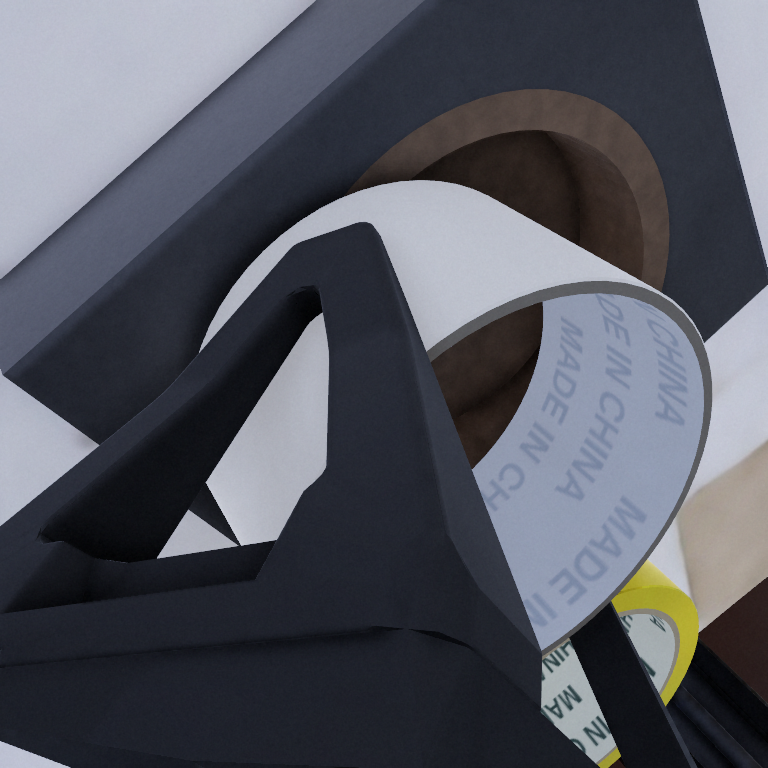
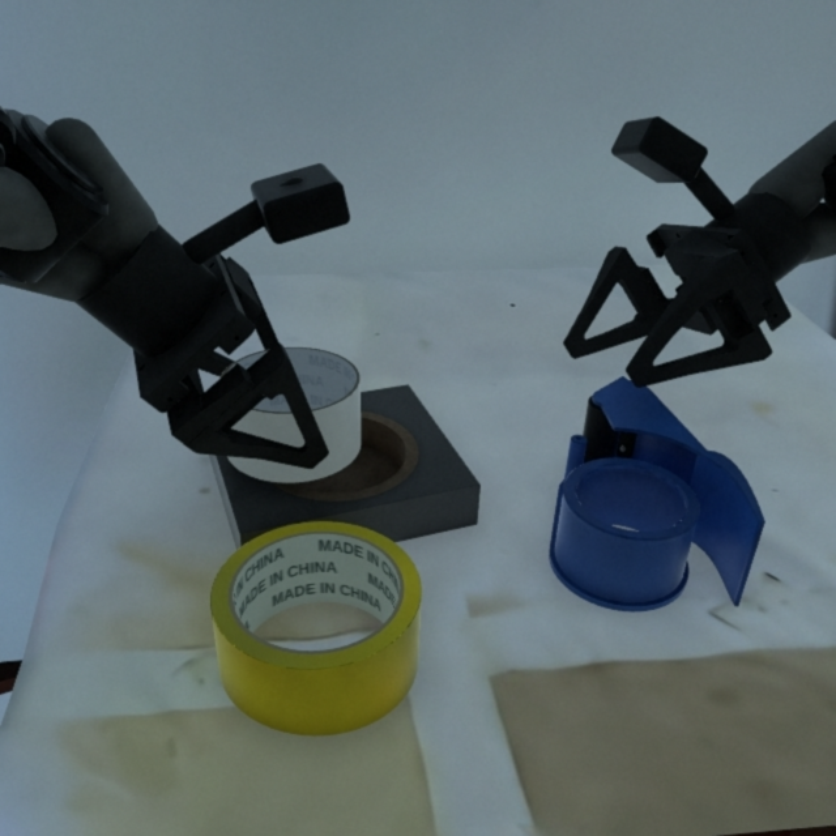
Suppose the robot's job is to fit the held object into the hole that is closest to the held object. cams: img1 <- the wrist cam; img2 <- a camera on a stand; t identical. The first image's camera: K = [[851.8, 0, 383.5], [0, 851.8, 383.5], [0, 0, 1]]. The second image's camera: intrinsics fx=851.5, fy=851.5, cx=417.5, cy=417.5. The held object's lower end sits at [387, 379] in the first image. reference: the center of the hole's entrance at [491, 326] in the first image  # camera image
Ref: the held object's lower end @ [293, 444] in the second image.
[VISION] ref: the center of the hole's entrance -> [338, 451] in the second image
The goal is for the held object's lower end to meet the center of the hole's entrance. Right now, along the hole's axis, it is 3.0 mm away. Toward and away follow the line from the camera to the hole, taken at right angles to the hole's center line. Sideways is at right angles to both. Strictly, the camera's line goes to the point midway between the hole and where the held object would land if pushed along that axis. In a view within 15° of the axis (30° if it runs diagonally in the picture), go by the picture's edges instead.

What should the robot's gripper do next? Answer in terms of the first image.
Move the held object 0.0222 m toward the top of the picture and 0.0152 m away from the viewer. Then push it straight in.
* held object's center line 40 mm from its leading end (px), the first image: [503, 495]
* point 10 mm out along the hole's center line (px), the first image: [519, 348]
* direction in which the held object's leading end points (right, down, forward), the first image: [-0.47, -0.48, 0.74]
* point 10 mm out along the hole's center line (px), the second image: [337, 437]
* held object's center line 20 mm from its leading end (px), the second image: [292, 415]
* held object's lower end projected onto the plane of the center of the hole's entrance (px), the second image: [294, 448]
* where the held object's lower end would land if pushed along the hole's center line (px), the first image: [380, 372]
